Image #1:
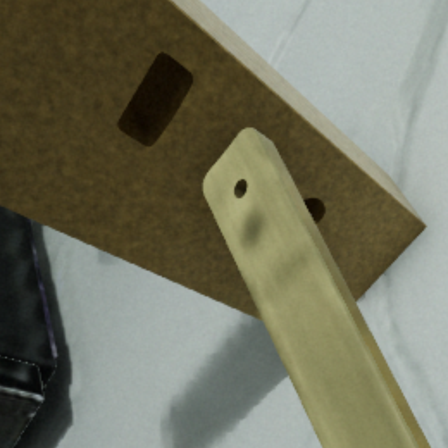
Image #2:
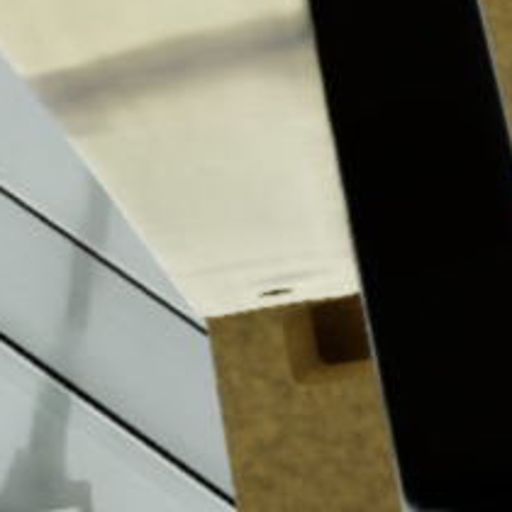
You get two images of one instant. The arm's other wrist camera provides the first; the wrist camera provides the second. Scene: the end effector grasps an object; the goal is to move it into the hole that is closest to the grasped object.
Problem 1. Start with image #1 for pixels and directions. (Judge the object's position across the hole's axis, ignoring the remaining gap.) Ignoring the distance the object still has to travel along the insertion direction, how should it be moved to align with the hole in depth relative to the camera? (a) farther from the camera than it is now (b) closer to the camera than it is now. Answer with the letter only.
b

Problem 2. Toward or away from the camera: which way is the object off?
Away from the camera

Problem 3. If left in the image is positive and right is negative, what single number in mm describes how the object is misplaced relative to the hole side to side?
-12.6 mm

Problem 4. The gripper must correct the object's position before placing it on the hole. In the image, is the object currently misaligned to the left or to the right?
To the right

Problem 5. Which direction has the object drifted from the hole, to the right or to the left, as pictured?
It has drifted to the right.

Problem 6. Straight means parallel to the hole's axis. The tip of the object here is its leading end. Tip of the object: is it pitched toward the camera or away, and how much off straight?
Toward, 11°

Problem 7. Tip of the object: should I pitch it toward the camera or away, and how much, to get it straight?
Away, 11°

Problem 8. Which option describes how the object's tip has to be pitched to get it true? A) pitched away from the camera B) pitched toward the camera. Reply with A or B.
A
